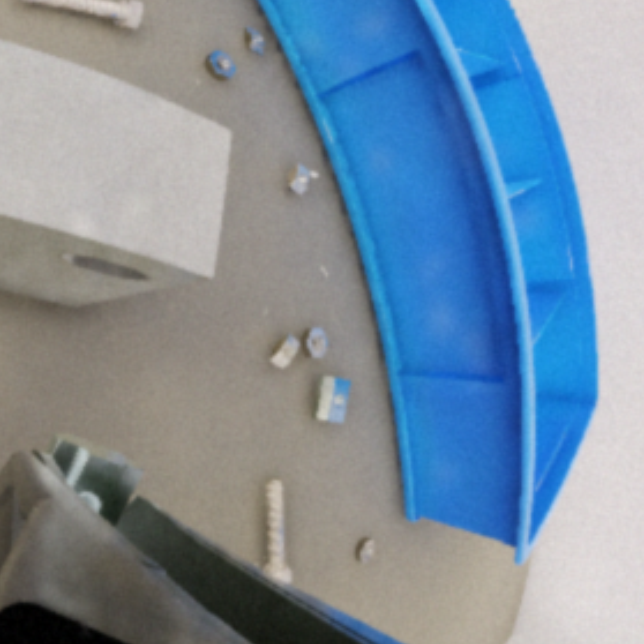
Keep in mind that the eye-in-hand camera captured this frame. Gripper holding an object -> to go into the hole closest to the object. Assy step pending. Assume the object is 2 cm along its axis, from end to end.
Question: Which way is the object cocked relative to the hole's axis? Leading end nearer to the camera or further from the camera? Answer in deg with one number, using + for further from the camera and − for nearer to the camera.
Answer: -5
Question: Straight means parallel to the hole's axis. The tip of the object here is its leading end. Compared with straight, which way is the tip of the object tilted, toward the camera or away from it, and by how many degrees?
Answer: Toward the camera, 5°
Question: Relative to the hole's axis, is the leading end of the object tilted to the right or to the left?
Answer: right
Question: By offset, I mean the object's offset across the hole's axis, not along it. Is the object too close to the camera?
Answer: Yes.
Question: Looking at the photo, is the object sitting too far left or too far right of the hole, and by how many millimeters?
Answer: Too far right, 5.2 mm
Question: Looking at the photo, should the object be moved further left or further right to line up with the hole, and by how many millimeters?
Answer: Further left, 5.2 mm
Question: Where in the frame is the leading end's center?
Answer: (99, 450)
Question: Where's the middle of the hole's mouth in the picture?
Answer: (106, 268)
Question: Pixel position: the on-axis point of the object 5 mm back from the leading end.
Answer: (87, 474)
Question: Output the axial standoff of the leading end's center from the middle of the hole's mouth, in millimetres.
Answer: 35.9 mm
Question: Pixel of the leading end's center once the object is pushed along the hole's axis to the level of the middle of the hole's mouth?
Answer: (135, 257)
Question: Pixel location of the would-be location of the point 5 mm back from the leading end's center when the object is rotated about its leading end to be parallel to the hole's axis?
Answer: (94, 476)
